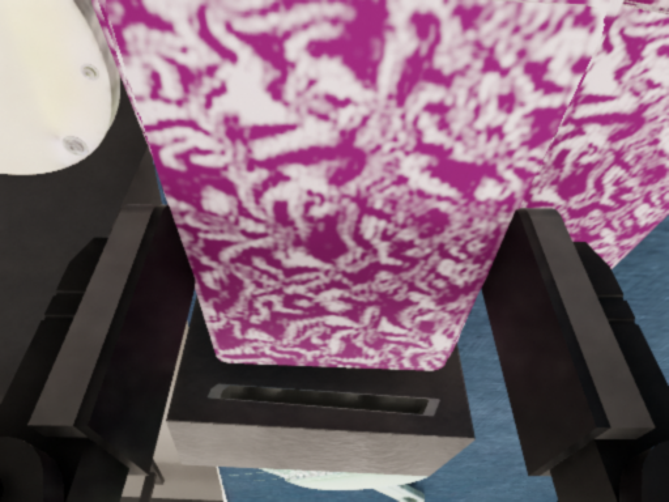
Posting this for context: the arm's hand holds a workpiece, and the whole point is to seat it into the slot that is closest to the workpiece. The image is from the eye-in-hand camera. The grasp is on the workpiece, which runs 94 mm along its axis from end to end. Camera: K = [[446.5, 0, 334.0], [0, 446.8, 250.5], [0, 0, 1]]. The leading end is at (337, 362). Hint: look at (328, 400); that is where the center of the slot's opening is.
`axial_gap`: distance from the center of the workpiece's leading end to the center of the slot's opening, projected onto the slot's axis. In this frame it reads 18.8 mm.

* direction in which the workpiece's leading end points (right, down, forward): [-0.01, 0.67, 0.75]
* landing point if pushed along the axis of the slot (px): (326, 391)
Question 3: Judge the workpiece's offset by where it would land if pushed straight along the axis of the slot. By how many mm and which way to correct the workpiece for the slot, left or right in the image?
1.3 mm right
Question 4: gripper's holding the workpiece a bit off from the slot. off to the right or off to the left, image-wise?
to the left
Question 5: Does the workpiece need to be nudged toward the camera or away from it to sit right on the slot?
Toward it
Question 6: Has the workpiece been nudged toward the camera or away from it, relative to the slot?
Away from it
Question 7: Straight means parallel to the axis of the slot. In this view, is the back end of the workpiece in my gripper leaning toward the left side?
Yes
